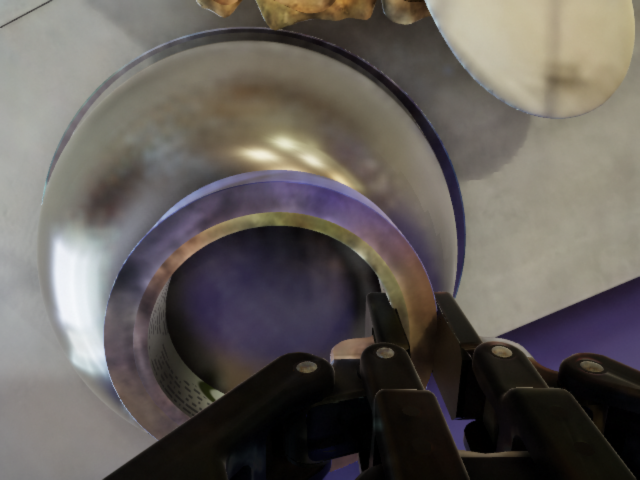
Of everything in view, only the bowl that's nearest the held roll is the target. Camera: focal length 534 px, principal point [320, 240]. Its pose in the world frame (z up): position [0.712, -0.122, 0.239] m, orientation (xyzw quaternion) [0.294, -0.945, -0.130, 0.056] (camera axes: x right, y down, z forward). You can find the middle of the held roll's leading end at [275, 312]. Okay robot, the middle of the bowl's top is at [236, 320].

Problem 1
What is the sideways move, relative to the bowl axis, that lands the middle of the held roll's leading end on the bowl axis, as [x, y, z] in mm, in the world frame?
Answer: [8.9, 10.2, 0.0]
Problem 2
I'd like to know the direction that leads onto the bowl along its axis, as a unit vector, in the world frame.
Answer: [0.00, 0.00, -1.00]
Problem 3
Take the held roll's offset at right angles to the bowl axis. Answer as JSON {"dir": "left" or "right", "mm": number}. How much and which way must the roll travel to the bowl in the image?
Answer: {"dir": "left", "mm": 12.1}
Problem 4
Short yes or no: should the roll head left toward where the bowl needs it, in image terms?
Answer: Yes
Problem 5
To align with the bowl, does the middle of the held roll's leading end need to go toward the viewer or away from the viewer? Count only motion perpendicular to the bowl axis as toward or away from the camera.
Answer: away
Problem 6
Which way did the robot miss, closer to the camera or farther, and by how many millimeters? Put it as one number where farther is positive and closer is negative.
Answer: -6.1 mm
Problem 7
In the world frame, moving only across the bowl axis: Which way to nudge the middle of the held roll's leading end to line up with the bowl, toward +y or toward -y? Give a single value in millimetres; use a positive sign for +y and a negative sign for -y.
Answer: 10.2
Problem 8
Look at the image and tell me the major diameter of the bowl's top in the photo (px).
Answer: 266 px
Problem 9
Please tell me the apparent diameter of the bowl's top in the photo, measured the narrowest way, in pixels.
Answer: 241 px
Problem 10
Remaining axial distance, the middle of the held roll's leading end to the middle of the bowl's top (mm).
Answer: 1.5 mm
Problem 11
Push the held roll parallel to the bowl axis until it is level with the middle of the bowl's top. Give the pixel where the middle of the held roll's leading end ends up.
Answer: [275, 311]
